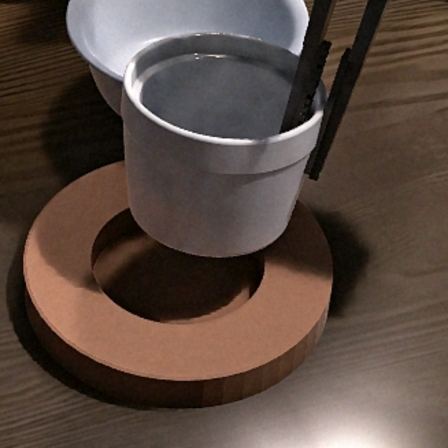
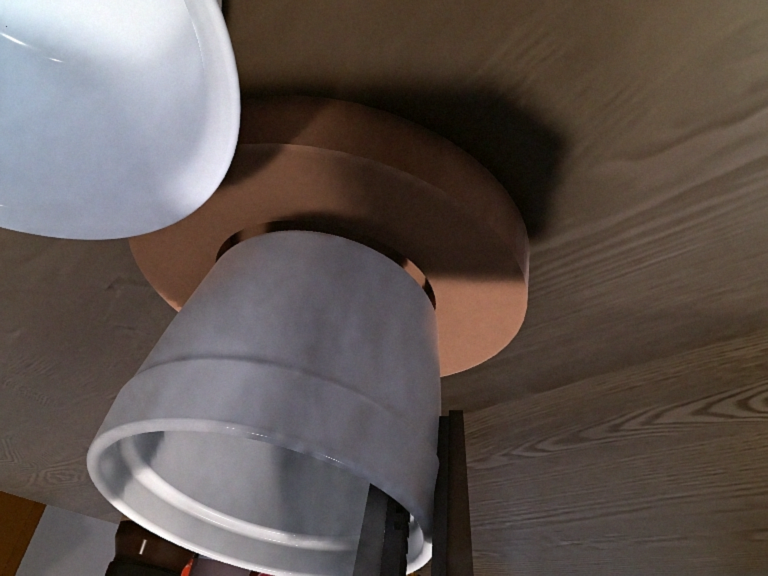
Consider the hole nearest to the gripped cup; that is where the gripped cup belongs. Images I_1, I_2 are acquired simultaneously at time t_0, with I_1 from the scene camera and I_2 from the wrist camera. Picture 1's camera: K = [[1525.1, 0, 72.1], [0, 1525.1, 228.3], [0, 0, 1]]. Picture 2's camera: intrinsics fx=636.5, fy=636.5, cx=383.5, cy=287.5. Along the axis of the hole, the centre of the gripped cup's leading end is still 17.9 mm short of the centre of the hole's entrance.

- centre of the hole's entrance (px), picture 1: [177, 258]
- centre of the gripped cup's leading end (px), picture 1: [208, 209]
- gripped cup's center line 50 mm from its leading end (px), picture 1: [221, 115]
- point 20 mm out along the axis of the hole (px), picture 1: [179, 227]
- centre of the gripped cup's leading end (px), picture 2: [324, 311]
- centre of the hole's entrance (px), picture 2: [325, 293]
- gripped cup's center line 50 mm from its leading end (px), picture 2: [278, 459]
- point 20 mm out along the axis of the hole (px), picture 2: [312, 343]
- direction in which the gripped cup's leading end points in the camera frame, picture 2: [0.17, -0.73, 0.66]
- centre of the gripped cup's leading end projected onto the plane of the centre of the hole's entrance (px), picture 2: [336, 265]
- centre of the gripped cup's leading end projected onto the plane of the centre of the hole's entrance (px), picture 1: [206, 237]

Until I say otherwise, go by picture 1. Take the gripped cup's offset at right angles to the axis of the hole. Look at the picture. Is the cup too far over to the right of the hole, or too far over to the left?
right

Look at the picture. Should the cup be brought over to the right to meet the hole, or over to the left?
left

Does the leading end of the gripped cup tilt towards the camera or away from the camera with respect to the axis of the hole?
towards

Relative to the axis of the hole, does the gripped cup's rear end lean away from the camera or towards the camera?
away

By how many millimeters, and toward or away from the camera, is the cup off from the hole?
14.1 mm away from the camera.

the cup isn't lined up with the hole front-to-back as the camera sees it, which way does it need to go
forward, toward the camera

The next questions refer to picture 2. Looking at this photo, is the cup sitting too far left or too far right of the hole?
It's sitting too far right.

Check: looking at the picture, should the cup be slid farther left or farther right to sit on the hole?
Farther left

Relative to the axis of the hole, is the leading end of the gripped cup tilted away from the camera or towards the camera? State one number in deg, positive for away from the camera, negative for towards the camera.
8
